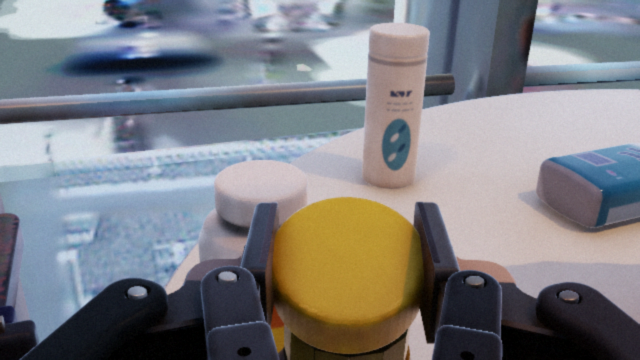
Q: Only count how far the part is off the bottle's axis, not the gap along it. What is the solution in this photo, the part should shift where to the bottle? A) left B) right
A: B
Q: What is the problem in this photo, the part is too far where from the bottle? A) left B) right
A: A
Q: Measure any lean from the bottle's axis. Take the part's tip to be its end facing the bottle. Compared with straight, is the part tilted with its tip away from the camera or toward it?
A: It's tilted with its tip away from the camera.
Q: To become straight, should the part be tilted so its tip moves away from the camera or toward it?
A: It should be tilted so its tip moves toward the camera.
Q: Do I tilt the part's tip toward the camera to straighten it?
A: Yes.
